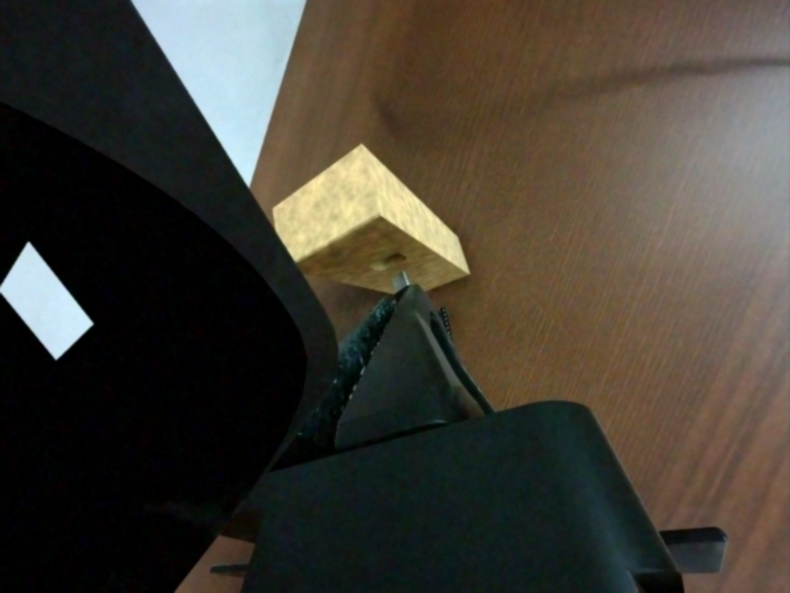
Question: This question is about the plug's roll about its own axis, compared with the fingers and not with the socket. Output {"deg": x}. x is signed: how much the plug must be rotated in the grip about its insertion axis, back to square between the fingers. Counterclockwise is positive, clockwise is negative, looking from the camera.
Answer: {"deg": -16}
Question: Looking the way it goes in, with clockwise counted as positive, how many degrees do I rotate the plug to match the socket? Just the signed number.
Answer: +15
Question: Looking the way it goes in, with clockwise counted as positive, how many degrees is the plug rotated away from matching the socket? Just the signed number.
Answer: -15
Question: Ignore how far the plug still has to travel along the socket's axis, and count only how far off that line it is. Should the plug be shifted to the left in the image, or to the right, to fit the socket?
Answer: It should be shifted to the left.
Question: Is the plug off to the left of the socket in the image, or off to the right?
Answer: It's off to the right.
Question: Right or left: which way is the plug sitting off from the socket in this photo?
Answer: right
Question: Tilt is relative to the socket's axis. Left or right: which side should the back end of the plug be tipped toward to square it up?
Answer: Left
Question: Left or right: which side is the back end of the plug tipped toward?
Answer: Right
